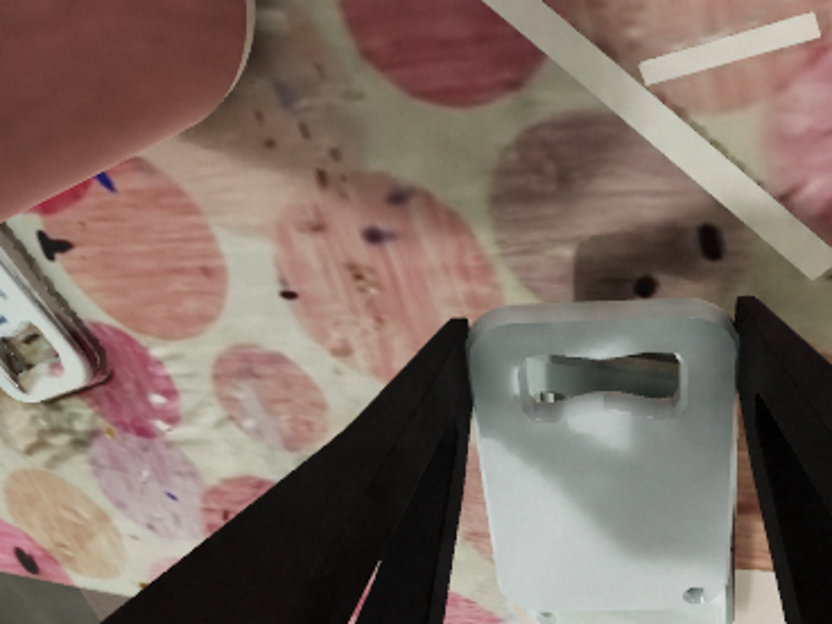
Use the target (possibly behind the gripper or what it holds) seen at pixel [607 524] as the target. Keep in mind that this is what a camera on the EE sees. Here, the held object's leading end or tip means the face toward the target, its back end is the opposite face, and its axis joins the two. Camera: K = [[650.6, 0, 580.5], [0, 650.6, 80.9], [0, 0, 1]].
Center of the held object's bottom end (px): (607, 459)
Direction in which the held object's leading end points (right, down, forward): [0.01, -0.37, 0.93]
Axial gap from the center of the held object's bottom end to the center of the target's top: 9.0 mm
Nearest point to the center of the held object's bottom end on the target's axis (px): (598, 566)
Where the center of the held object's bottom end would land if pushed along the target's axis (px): (617, 420)
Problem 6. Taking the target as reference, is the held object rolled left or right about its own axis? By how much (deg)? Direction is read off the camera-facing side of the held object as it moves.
2° right
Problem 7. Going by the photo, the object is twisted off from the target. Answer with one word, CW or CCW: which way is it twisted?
CW
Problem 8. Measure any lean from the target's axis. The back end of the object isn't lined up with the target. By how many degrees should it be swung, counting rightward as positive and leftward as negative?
-14°
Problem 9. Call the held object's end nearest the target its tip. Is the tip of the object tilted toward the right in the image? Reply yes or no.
no
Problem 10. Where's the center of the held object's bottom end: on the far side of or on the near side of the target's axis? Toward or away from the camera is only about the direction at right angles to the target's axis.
Near side
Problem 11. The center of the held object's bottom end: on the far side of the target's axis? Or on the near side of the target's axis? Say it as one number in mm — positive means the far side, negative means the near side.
-29.8
